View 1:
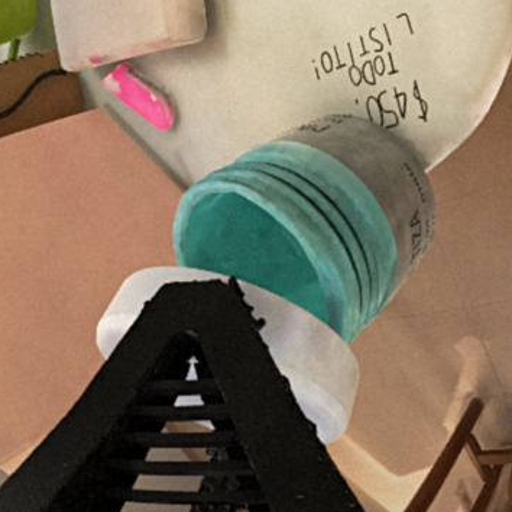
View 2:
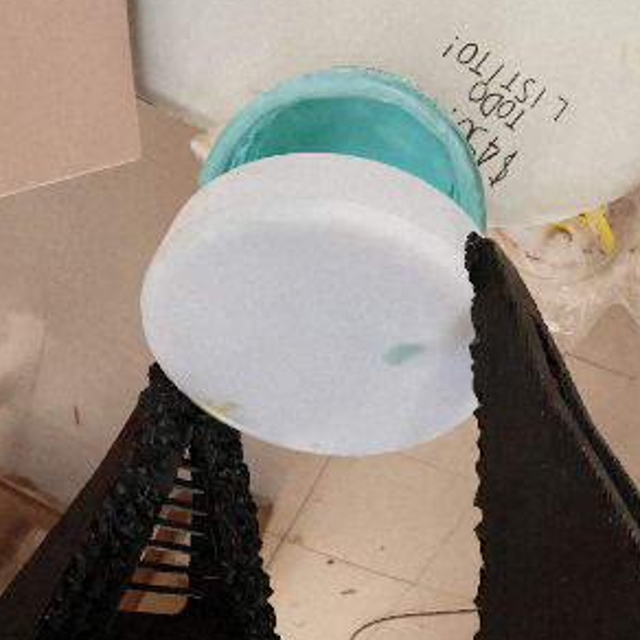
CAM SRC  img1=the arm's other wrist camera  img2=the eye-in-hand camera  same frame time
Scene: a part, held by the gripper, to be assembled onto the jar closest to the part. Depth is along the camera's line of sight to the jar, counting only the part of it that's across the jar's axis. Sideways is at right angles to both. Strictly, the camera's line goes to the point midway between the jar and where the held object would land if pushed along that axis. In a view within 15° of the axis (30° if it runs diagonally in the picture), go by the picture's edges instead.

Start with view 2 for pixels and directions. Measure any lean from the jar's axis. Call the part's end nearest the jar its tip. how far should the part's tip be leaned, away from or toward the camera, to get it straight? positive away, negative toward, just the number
+24.3°
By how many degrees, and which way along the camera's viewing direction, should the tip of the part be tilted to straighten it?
24.3° away from the camera
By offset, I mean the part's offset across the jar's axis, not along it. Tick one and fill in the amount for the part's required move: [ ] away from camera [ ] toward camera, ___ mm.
Toward camera, 11 mm
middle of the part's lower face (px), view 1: (234, 347)
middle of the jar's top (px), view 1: (245, 285)
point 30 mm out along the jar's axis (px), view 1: (170, 342)
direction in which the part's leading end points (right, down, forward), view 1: [0.30, -0.66, 0.69]
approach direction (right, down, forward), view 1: [0.62, -0.37, 0.69]
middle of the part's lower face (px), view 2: (328, 299)
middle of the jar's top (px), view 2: (338, 225)
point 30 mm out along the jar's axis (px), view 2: (325, 262)
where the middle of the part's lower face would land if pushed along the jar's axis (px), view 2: (335, 275)
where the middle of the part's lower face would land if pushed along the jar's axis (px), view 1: (271, 315)
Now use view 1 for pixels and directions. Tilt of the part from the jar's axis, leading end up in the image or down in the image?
up
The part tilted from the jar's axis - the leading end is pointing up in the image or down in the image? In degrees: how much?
up, 24.5°
